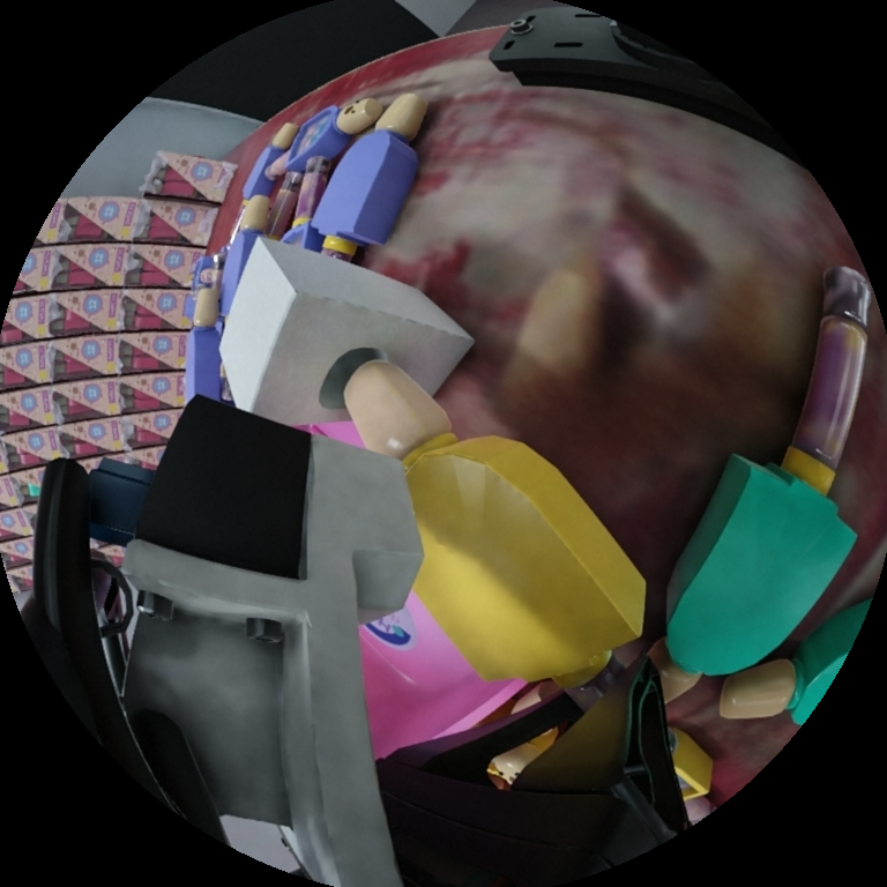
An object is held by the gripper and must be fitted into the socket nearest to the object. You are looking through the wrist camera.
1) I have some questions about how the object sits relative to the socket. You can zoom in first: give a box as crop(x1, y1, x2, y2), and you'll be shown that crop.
crop(220, 280, 560, 620)
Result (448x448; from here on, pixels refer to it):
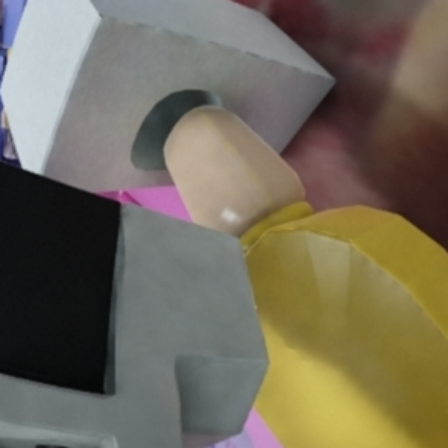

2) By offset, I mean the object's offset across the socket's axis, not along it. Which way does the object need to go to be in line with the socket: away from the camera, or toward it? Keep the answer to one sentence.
It needs to go toward the camera.

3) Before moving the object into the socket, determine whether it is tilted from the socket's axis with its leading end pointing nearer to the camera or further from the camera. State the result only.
nearer
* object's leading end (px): [192, 129]
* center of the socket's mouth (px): [176, 132]
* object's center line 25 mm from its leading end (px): [243, 199]
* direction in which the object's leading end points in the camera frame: [-0.59, -0.77, 0.25]

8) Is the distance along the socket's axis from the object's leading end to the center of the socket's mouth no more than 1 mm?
yes
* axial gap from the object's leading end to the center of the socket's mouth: 1 mm
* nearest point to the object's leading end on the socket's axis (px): [177, 134]
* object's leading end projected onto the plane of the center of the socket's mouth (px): [191, 127]
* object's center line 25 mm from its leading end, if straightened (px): [242, 196]
